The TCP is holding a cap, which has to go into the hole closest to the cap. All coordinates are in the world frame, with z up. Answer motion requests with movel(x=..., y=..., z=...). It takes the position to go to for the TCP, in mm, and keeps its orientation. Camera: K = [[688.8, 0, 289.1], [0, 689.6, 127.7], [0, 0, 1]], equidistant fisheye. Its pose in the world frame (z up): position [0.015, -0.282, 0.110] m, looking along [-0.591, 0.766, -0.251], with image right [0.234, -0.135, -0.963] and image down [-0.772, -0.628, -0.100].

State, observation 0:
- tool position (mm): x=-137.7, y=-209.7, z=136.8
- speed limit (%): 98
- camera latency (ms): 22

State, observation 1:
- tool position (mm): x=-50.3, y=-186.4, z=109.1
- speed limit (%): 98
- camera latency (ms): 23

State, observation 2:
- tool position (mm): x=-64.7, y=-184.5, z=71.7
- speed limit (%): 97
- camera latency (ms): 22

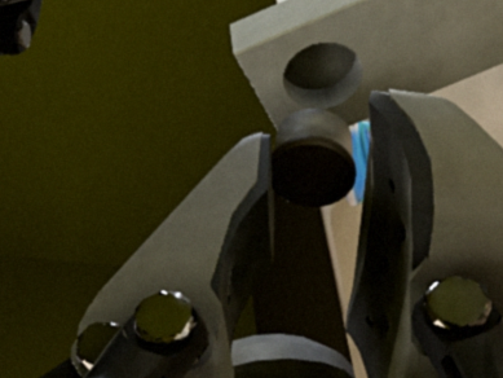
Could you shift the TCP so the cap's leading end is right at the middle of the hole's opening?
movel(x=-55.5, y=-176.1, z=70.9)
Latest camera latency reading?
22 ms
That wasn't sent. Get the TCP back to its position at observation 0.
movel(x=-137.7, y=-209.7, z=136.8)
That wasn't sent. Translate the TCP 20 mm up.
movel(x=-64.7, y=-184.5, z=91.7)
